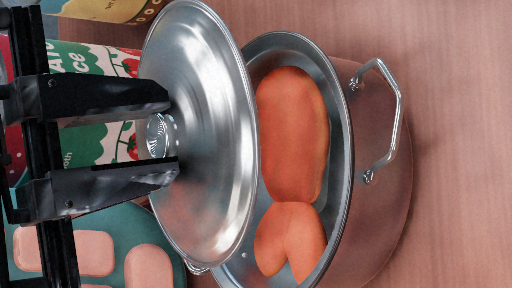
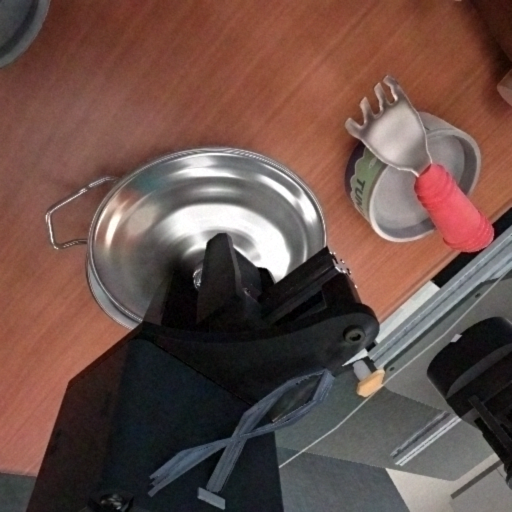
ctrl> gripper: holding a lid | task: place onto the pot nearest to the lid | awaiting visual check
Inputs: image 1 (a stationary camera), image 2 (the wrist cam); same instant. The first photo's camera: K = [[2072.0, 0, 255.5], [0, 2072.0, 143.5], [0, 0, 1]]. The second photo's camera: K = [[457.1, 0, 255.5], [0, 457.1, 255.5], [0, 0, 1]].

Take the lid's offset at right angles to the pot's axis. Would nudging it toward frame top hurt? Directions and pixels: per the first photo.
Yes

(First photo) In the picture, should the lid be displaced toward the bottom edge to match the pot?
Yes

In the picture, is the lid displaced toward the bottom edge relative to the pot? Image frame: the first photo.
No

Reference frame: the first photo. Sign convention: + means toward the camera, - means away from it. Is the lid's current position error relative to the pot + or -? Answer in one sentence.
The error is -.

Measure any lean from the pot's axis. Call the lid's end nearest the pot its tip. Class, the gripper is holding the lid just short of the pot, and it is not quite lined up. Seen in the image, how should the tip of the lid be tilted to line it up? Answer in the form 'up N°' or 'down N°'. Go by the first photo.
down 10°

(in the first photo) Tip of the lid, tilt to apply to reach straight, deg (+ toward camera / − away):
-5°
